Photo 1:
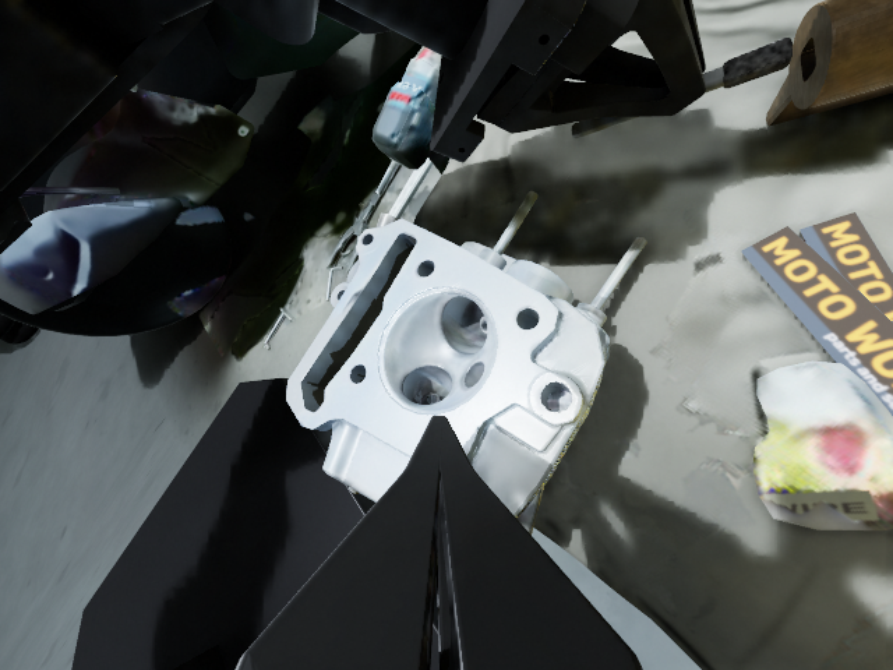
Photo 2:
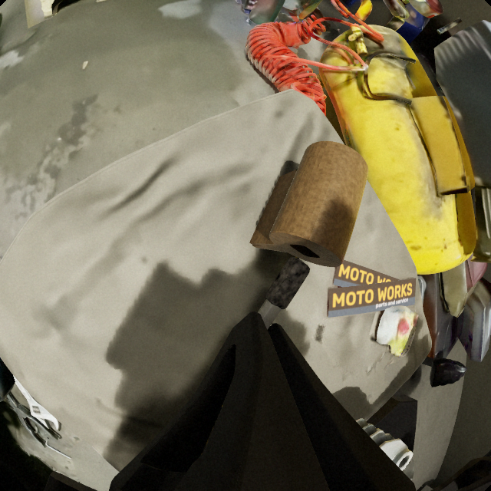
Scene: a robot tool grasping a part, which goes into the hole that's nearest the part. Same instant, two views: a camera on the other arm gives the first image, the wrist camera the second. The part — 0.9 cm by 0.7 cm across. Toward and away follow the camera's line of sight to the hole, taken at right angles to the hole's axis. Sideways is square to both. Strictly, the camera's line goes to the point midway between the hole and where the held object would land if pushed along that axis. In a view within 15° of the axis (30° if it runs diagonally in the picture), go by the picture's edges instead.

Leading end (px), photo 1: (791, 51)
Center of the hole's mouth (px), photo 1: (808, 60)
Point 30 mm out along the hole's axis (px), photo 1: (708, 93)
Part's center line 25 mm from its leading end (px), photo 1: (706, 82)
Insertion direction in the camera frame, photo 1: [0.89, -0.09, -0.45]
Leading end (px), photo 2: (301, 261)
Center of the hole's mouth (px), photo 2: (304, 251)
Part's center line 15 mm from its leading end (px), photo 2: (280, 294)
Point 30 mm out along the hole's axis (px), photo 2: (276, 318)
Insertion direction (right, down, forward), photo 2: [0.41, -0.89, 0.18]
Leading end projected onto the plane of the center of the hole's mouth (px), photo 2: (306, 248)
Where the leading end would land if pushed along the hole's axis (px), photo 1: (812, 43)
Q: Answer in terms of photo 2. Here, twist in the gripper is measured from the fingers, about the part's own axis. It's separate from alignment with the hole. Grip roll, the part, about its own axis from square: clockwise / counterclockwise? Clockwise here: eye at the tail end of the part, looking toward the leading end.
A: Clockwise
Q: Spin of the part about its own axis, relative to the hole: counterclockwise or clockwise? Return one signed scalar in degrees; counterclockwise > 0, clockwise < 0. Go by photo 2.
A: -1
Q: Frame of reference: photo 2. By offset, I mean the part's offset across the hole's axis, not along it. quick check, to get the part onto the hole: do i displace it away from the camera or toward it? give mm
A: away from the camera, 5 mm
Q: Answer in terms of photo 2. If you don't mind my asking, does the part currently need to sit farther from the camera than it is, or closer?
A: farther
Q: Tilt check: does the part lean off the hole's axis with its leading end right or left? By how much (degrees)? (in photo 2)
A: 10 degrees right
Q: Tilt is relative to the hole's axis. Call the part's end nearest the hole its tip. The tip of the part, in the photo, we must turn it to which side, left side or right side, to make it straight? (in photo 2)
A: left
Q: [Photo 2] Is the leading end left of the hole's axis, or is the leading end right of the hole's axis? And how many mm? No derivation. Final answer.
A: 0 mm
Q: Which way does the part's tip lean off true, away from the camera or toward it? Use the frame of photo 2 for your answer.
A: Toward
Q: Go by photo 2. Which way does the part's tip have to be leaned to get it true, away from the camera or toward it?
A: Away
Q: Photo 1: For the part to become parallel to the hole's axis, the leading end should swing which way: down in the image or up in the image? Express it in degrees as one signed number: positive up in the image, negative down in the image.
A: -1
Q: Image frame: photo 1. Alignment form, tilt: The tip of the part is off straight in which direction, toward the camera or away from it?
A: The tip is off straight by 11° toward the camera.
